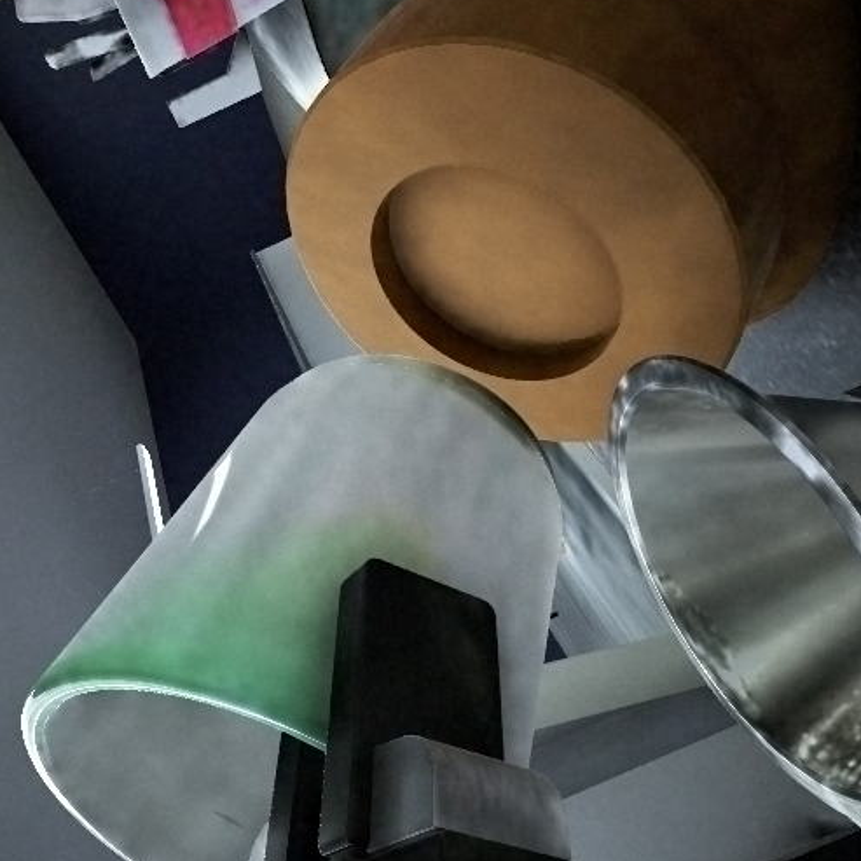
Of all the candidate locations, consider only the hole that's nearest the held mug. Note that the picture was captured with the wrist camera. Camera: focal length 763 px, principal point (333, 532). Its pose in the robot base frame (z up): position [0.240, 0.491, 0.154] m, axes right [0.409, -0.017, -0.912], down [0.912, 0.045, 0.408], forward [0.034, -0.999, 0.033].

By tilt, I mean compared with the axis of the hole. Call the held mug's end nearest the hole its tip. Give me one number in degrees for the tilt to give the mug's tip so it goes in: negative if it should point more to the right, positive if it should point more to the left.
-3.4°
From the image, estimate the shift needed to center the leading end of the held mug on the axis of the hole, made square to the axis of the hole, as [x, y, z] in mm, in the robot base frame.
[-1.9, -17.7, 10.7]
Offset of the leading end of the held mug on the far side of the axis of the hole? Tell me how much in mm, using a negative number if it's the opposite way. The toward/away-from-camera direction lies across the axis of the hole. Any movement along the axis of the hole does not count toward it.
-19
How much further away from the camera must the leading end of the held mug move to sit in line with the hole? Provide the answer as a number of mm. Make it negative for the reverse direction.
+19
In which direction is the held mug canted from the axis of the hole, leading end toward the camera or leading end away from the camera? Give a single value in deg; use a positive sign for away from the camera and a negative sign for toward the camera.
+22.3
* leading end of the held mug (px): (401, 489)
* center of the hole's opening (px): (487, 285)
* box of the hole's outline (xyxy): [370, 163, 621, 380]
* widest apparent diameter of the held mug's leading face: 309 px
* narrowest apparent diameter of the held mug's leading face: 233 px
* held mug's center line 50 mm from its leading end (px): (328, 646)
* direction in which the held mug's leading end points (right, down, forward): [0.34, -0.64, 0.69]
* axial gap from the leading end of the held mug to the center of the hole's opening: 83 mm
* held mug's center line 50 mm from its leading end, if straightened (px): (293, 670)
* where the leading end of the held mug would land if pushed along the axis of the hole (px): (538, 257)
